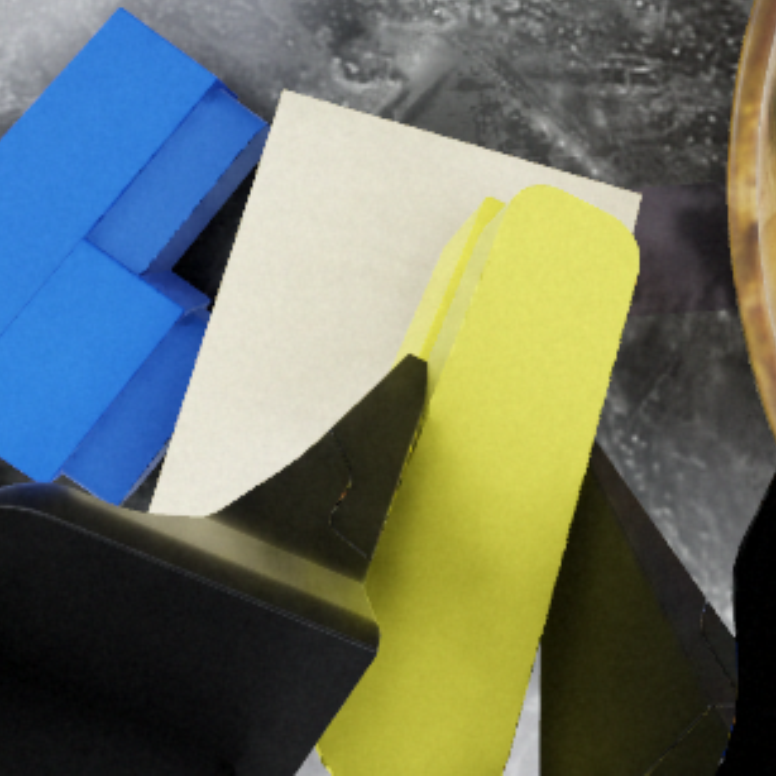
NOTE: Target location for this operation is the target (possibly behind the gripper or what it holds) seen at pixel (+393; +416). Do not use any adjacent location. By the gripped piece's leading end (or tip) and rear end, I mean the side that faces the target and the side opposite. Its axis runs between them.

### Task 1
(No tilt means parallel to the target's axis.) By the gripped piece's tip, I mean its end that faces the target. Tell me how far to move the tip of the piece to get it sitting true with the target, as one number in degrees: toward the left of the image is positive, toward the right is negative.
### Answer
-11°
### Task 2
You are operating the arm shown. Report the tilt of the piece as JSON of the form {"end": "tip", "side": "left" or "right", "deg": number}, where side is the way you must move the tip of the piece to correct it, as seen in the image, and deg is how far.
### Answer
{"end": "tip", "side": "right", "deg": 11}
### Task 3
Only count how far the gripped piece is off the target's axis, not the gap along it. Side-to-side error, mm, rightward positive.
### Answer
8.4 mm
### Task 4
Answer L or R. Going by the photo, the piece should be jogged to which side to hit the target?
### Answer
L
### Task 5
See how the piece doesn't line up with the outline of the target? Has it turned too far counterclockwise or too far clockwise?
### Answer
clockwise
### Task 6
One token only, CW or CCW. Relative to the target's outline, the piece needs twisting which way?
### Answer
CCW
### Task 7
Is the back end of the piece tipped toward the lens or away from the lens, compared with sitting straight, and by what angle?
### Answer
Toward the lens, 17°
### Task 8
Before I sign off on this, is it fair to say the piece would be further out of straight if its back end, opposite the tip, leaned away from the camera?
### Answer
No
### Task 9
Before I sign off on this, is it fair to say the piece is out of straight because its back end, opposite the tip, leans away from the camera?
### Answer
No
